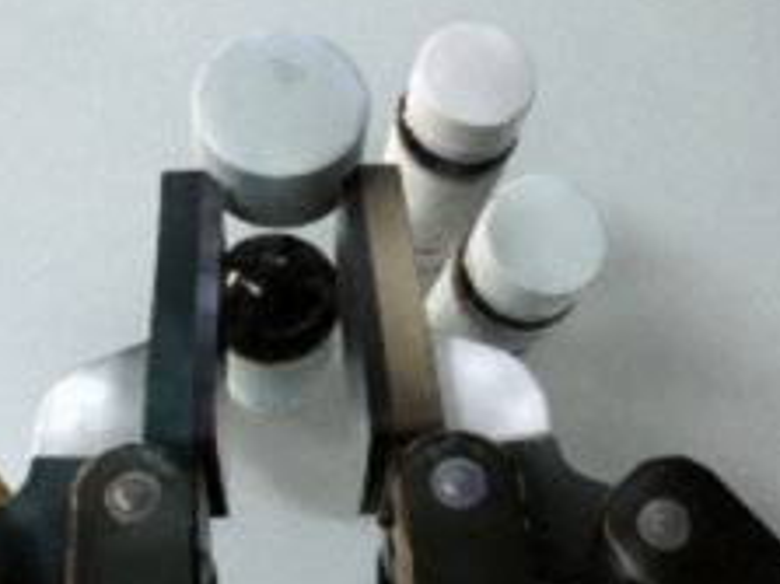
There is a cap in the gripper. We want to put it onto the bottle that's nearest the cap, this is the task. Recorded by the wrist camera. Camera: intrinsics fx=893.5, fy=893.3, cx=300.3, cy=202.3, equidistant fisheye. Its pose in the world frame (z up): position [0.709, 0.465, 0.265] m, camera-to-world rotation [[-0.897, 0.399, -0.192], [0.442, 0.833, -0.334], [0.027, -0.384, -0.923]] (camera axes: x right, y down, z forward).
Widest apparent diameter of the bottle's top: 100 px
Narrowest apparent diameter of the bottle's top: 95 px
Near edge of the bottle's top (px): [274, 329]
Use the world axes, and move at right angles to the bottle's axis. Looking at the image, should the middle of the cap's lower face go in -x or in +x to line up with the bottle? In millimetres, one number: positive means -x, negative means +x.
-3.7
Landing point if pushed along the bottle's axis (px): [278, 239]
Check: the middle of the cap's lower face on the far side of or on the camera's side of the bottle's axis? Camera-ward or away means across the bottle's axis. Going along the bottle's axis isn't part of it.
Far side
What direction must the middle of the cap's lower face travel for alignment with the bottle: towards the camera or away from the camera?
Towards
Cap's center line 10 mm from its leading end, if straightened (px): [279, 118]
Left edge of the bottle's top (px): [223, 280]
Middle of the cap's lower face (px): [279, 154]
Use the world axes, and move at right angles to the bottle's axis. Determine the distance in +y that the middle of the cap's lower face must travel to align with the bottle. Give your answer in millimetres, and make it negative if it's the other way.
6.1
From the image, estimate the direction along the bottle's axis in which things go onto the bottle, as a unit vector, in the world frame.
[0.00, 0.00, -1.00]
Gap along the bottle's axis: 31.5 mm
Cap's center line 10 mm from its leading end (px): [280, 114]
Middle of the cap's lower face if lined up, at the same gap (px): [274, 205]
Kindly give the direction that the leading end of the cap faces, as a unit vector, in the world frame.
[0.03, 0.05, -1.00]
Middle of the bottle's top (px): [274, 280]
